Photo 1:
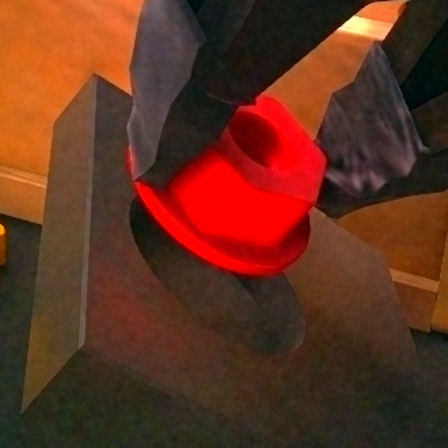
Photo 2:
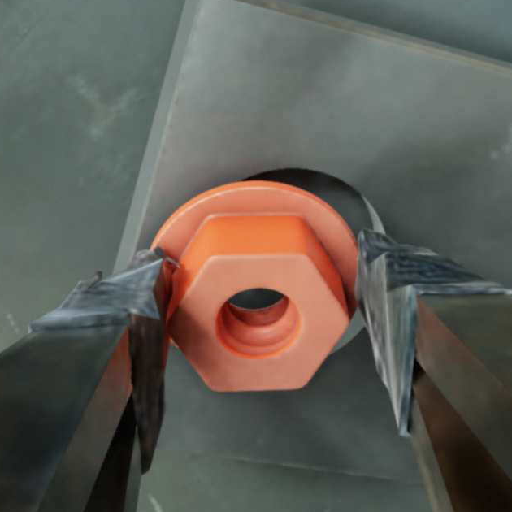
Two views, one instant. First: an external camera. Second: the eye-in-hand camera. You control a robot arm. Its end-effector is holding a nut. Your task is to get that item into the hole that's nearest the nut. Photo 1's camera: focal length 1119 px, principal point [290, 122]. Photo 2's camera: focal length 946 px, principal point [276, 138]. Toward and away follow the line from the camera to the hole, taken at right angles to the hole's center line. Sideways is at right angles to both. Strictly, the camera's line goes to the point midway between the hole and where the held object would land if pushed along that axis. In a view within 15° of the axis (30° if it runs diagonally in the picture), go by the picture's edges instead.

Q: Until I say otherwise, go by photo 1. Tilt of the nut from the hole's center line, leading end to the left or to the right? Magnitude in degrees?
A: Right, 1°
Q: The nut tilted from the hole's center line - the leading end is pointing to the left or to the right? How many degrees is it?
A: Right, 1°
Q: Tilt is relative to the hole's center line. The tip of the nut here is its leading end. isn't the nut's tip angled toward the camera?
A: no
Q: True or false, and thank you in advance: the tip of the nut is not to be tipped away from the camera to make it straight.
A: True
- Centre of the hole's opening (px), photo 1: [220, 267]
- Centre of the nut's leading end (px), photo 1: [217, 193]
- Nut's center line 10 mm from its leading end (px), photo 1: [250, 154]
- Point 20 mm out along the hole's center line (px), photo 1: [294, 186]
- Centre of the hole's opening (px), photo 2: [285, 272]
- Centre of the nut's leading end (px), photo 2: [254, 275]
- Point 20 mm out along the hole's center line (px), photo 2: [313, 325]
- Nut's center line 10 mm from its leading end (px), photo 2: [257, 311]
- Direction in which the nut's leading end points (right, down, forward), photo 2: [-0.06, -0.41, 0.91]
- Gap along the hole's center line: 10.4 mm
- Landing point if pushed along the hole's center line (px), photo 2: [242, 250]
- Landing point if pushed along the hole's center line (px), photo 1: [179, 236]
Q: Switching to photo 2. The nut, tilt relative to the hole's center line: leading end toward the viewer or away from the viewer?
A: Toward
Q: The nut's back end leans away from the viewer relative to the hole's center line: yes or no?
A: Yes
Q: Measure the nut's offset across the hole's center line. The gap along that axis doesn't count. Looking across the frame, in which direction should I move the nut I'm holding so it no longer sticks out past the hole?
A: To the right.
